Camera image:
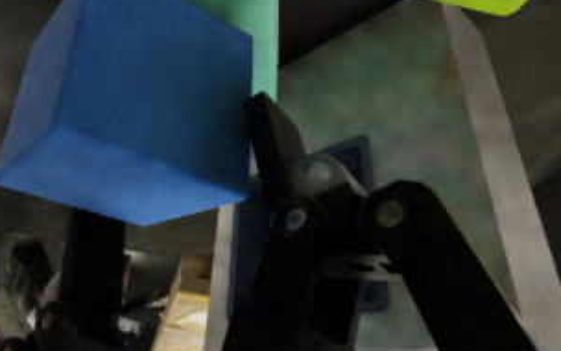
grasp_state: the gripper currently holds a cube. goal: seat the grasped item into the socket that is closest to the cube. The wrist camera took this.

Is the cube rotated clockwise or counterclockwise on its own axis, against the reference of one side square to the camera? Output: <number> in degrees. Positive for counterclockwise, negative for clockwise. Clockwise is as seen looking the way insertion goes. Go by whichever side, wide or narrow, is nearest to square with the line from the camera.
+28
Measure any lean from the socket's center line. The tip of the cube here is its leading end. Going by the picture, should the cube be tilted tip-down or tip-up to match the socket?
tip-down
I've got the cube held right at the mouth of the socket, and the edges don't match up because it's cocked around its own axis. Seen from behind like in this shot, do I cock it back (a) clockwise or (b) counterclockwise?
b
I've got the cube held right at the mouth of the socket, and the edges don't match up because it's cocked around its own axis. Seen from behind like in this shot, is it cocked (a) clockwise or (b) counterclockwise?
a
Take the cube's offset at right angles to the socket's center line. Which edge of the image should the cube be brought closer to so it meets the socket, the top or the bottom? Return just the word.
bottom
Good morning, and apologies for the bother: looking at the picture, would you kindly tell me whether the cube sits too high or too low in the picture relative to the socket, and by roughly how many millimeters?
Too high, by 10.8 mm
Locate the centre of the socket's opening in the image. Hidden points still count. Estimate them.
[294, 230]
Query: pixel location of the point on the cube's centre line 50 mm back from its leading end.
[62, 85]
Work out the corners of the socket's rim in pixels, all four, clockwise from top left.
[241, 185], [363, 141], [377, 300], [230, 314]
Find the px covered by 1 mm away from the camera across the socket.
1.9
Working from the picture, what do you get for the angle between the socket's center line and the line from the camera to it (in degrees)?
45°
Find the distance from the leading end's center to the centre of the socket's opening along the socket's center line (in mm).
59.8 mm
